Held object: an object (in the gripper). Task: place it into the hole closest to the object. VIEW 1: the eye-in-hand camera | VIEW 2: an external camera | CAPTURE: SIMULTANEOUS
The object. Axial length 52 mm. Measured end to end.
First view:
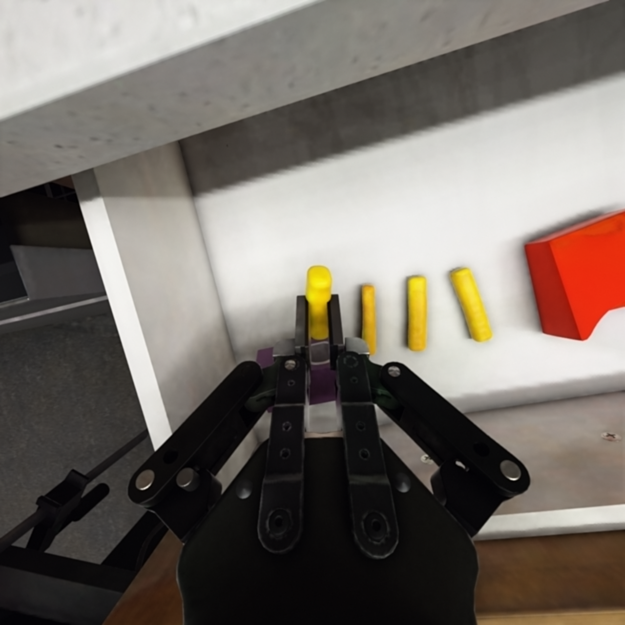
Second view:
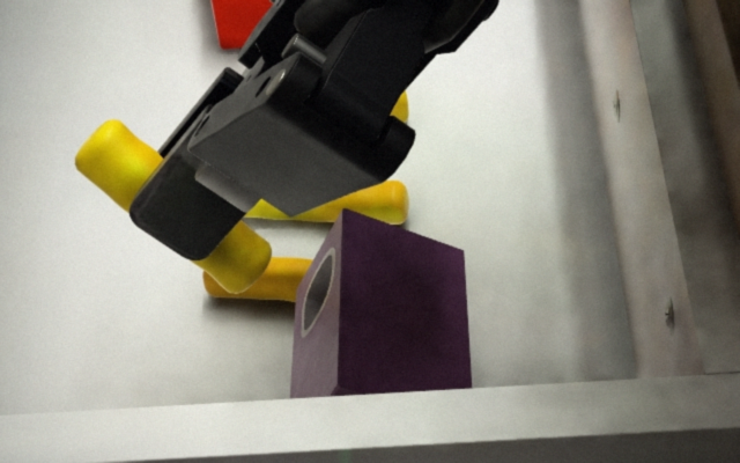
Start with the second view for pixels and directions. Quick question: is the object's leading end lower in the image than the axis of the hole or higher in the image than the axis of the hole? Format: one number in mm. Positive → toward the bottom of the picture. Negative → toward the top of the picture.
0.6
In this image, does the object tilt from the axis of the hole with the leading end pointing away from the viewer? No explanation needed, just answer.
yes
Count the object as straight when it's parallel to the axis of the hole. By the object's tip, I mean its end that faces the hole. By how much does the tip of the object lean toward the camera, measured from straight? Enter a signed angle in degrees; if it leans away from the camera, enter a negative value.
-3°
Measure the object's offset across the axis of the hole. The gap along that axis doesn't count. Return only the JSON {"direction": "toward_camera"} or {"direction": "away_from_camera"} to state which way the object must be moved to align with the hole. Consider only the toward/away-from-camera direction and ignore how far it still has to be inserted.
{"direction": "toward_camera"}
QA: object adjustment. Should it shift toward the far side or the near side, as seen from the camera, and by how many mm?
Near side, 3.9 mm
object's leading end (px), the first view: (318,332)
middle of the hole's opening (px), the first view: (319,352)
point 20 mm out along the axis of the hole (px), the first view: (313,329)
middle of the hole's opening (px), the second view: (317,292)
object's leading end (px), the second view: (257,274)
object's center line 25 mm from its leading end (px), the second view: (178,210)
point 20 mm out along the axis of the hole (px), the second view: (241,266)
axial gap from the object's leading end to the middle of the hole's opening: 14.7 mm
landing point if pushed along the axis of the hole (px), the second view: (313,293)
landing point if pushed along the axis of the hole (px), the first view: (323,348)
